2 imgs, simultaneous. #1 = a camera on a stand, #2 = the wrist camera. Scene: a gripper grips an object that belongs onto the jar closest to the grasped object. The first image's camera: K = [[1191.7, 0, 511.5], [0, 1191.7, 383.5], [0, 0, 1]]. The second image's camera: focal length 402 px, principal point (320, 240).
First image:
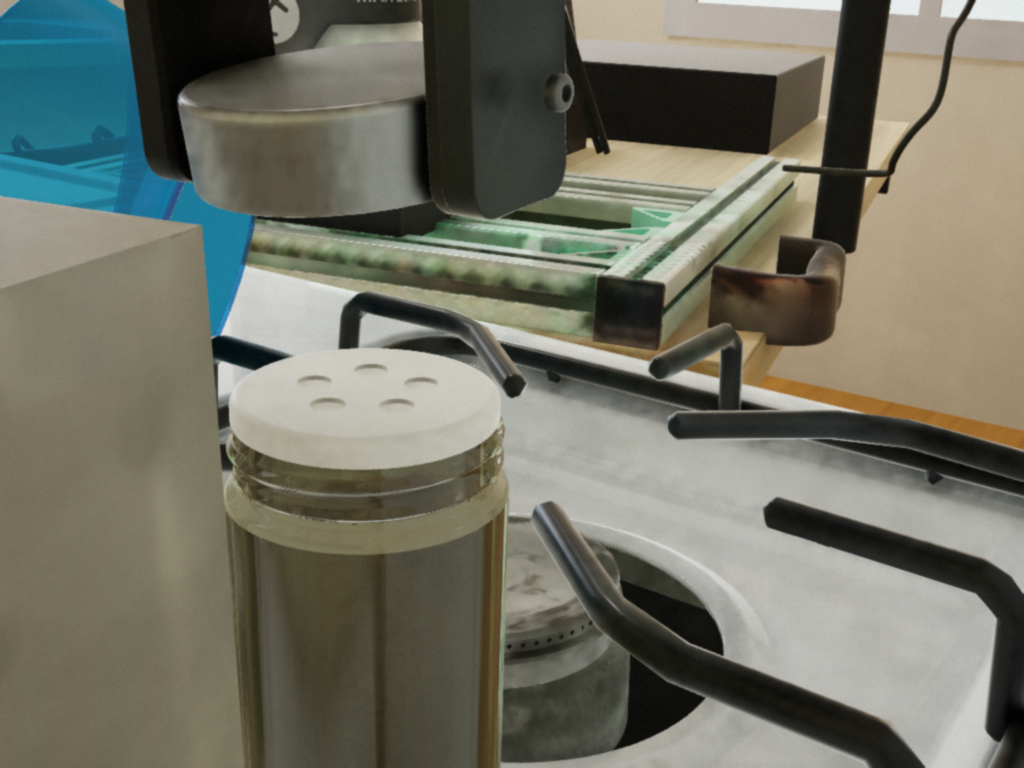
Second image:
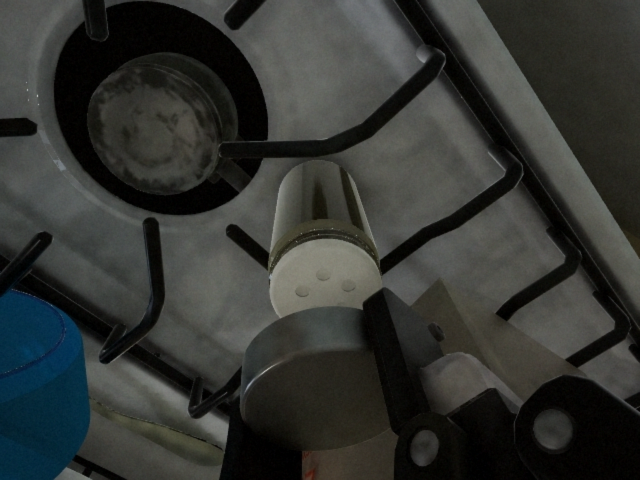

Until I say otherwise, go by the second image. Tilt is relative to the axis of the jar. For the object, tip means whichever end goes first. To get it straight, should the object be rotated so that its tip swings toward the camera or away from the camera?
Away from the camera

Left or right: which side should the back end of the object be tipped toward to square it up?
Left

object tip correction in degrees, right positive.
4

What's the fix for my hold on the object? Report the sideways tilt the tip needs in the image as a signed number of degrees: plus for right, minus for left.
4°

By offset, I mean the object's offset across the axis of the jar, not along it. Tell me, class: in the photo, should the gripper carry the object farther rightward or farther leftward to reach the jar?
It should carry it farther rightward.

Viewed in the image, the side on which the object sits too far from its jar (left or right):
Left

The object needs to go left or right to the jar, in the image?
Right
